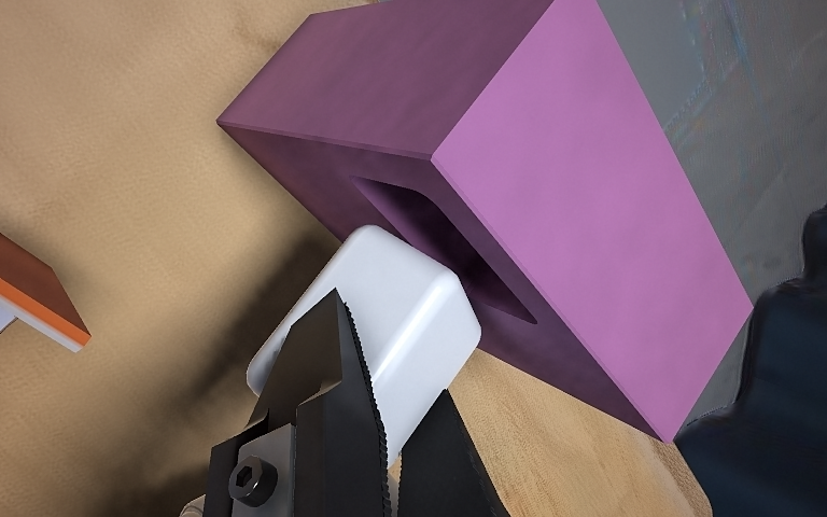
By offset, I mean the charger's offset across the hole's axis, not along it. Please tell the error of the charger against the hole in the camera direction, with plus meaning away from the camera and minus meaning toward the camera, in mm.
+14 mm
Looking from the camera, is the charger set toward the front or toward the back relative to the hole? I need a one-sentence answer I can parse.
It is set toward the back.
